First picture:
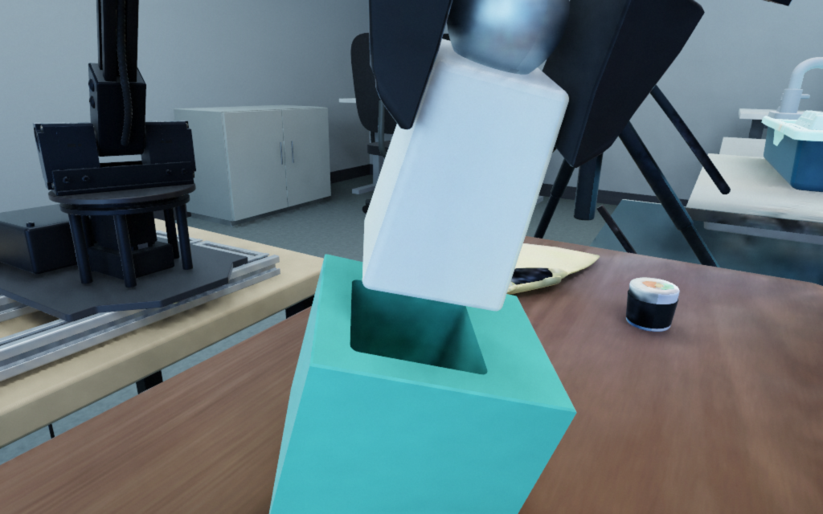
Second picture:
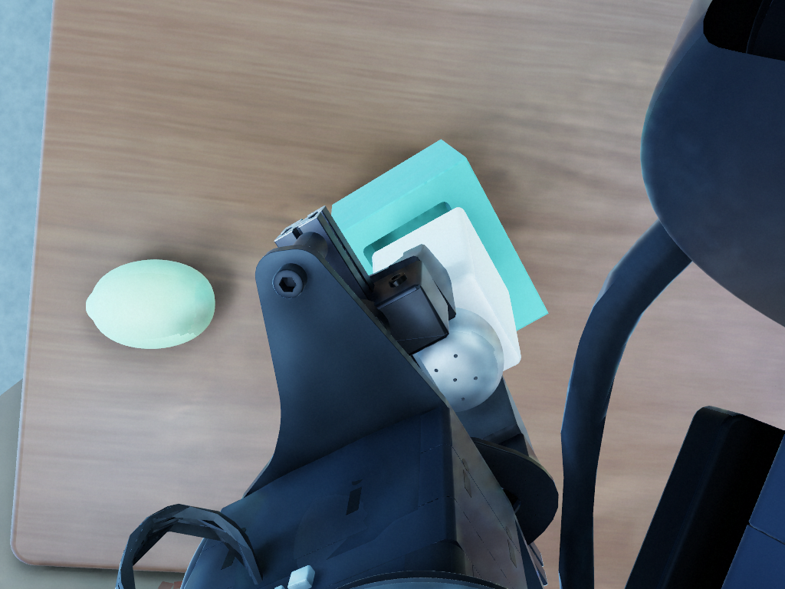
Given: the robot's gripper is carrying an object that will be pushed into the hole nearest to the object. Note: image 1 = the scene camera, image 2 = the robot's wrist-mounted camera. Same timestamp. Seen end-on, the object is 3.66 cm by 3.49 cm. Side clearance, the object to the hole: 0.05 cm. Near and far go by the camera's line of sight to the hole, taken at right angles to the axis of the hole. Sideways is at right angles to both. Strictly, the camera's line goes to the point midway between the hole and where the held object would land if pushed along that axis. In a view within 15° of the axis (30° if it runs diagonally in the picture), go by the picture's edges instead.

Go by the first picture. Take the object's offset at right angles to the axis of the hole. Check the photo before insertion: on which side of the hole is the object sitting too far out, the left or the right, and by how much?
The left, 2.4 mm
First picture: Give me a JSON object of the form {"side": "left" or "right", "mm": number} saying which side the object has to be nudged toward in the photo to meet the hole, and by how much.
{"side": "right", "mm": 2.4}
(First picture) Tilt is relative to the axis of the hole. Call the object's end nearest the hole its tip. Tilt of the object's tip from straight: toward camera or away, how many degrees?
Away, 6°
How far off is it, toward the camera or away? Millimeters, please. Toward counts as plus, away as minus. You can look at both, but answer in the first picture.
-2.6 mm
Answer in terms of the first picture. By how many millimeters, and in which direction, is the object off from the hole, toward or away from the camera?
2.6 mm away from the camera
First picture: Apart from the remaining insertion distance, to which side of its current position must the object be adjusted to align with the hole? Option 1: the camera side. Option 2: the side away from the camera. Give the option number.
1
